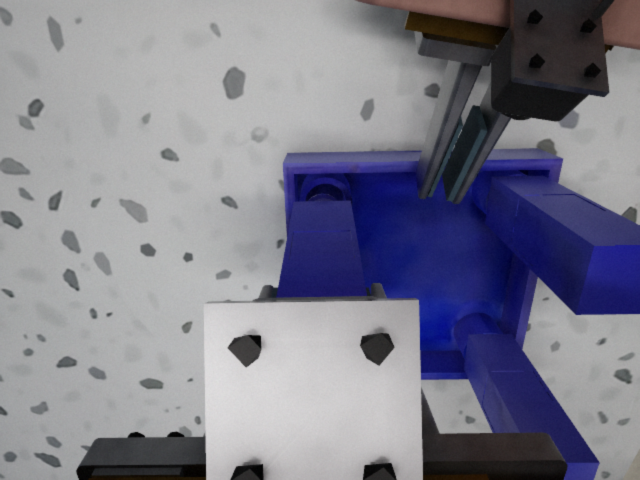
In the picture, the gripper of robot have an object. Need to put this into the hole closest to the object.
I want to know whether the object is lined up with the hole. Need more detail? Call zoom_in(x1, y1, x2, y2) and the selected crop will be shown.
zoom_in(240, 150, 370, 280)
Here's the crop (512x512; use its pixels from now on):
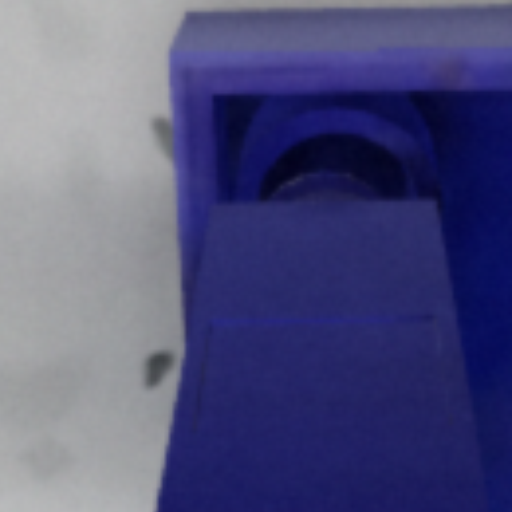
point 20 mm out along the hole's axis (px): (337, 255)
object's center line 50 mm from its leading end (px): (326, 386)
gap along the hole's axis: 8.0 mm
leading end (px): (326, 234)
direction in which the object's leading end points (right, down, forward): [0.01, -0.44, 0.90]
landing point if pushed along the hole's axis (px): (326, 217)
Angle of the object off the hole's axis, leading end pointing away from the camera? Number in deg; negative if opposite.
-3
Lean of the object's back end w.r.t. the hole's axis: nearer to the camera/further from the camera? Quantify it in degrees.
further, 3°
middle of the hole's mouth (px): (337, 211)
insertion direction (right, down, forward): [0.01, -0.40, 0.92]
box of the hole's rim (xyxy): [256, 132, 418, 287]
